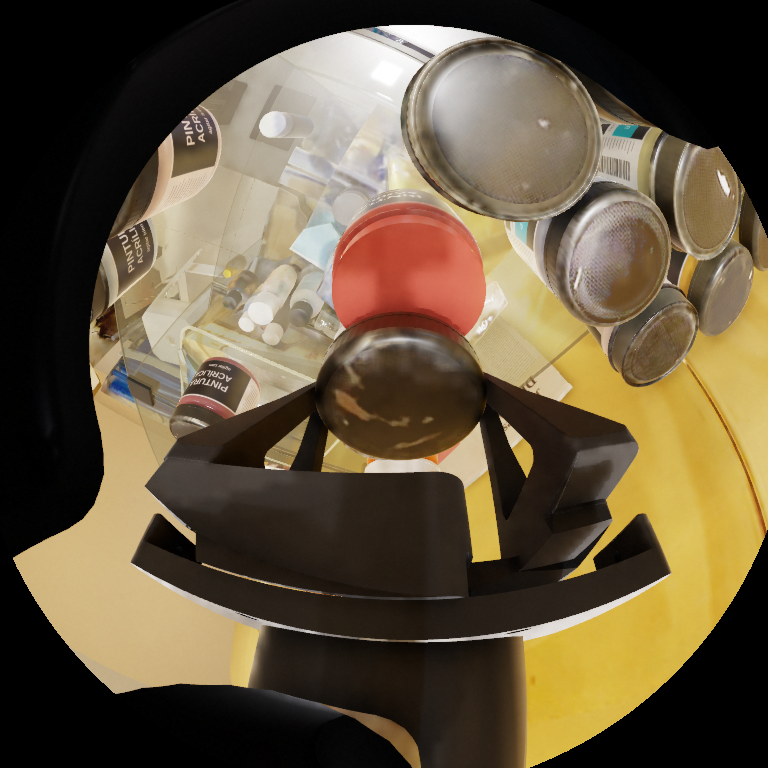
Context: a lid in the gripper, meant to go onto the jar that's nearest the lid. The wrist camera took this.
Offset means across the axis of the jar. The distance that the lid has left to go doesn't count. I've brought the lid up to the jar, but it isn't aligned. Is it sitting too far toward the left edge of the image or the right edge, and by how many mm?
The left edge, 4.3 mm
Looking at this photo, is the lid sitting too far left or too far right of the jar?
It's sitting too far left.
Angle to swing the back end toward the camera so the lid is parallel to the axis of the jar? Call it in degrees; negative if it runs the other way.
-9
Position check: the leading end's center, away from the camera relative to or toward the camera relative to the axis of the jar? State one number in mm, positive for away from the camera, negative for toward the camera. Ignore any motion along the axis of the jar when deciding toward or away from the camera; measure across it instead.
+33.5
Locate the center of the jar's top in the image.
[409, 298]
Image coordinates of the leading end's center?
[400, 386]
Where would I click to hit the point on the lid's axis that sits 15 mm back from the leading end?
[400, 411]
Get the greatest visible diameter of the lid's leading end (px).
160 px
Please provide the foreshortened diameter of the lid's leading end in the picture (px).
128 px
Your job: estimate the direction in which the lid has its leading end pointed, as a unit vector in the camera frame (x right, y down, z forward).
[0.05, -0.62, 0.78]
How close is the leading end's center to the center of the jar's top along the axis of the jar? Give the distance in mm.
15.6 mm
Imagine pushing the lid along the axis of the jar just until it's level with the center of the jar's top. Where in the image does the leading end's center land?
[400, 362]
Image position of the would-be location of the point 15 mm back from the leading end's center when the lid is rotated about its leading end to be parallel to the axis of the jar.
[400, 415]
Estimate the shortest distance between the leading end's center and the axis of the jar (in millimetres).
33.8 mm
